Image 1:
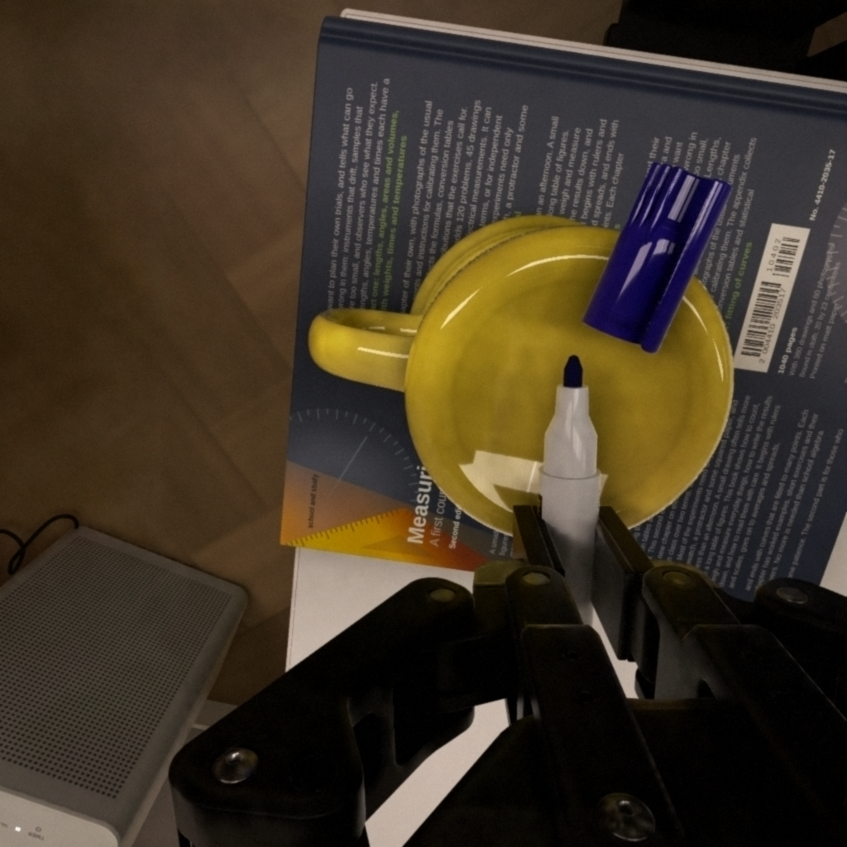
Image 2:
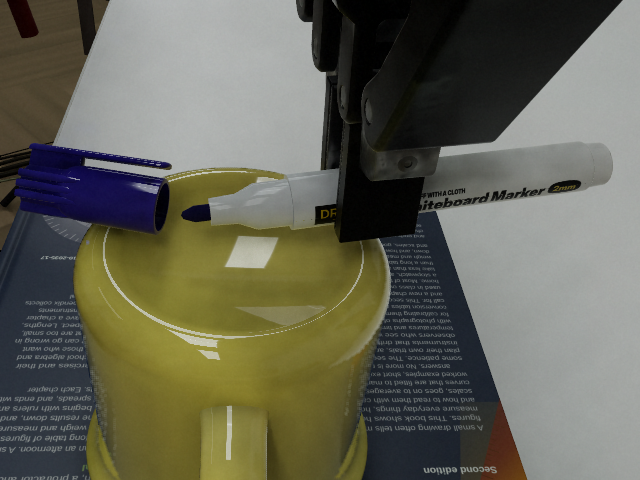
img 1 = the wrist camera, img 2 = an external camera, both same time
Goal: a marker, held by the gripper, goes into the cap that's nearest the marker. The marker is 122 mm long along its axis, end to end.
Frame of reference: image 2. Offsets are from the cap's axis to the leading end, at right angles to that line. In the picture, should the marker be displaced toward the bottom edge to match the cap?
No
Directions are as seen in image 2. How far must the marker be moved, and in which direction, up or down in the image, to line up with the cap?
1.4 mm up
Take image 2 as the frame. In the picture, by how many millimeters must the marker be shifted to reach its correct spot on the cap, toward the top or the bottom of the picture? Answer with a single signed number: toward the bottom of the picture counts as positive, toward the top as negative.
-1.4 mm
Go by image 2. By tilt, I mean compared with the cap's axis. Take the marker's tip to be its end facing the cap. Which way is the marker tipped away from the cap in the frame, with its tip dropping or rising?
dropping
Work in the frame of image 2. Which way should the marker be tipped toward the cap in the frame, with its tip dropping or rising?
rising
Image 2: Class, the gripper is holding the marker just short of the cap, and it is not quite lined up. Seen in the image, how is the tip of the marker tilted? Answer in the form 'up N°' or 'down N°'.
down 17.1°
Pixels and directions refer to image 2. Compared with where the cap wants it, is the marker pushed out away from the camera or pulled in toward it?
Pulled in
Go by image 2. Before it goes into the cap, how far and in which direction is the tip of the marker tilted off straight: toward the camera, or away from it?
12.7° toward the camera
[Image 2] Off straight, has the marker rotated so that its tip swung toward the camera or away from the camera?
Toward the camera
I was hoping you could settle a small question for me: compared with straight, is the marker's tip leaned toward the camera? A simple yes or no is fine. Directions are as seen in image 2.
Yes
